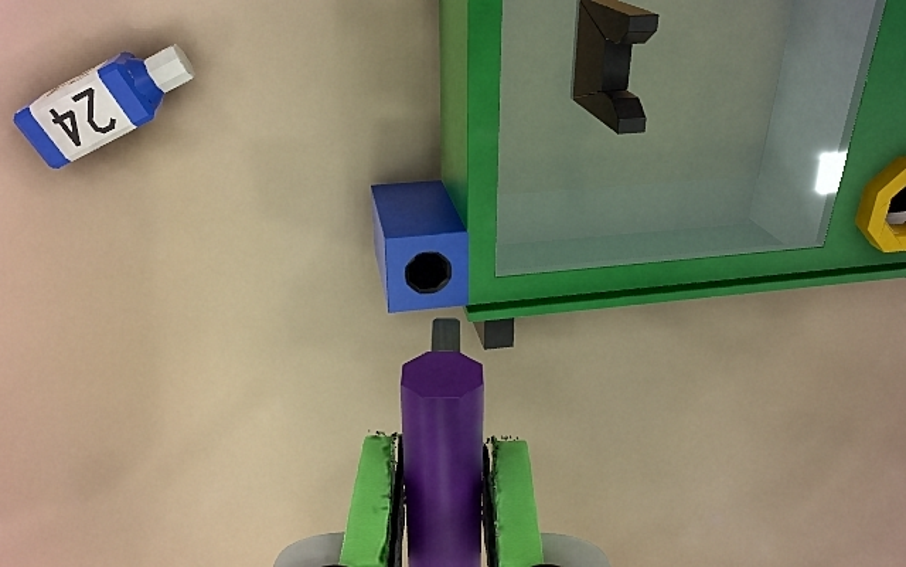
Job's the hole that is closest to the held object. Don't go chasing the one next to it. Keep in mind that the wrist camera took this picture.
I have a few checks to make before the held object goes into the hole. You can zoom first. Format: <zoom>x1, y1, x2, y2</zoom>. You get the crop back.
<zoom>340, 230, 510, 400</zoom>
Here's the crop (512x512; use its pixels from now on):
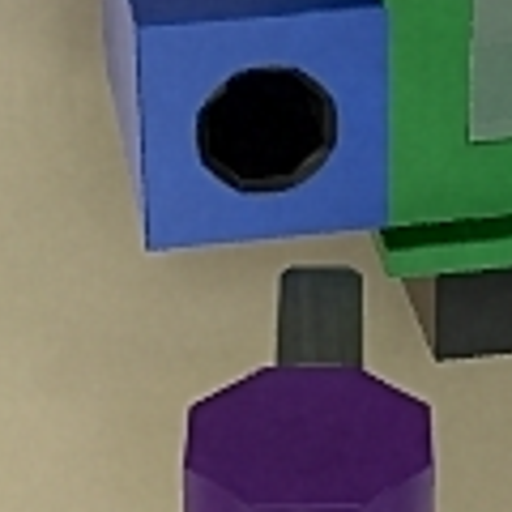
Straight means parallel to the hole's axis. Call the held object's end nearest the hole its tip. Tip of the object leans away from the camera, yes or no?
Yes
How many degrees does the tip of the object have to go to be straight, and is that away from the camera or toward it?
3.9°, toward the camera
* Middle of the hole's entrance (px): x=267, y=130
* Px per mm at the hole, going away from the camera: 8.0
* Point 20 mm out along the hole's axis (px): x=298, y=218
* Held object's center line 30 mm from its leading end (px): x=318, y=472
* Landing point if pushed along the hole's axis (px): x=265, y=132
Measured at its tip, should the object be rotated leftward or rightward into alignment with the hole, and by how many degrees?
Leftward, 9.9°
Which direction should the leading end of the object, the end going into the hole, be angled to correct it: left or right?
left
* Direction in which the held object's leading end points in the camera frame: [0.00, -0.46, 0.89]
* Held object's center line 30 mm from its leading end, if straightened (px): x=383, y=473
